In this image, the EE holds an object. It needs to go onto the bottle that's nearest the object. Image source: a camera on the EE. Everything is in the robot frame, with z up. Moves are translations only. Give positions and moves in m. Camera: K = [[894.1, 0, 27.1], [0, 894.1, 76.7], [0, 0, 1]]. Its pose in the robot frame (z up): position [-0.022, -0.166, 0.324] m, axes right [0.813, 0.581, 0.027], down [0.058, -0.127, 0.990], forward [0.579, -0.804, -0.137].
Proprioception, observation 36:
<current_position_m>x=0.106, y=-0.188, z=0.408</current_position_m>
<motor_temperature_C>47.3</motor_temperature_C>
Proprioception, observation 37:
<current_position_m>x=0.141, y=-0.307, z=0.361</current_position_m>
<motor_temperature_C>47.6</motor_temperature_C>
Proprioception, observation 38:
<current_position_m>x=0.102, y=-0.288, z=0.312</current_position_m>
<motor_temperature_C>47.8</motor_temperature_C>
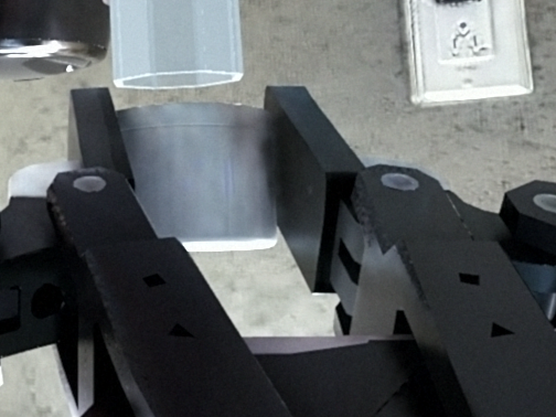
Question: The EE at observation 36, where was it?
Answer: x=0.106, y=-0.188, z=0.408
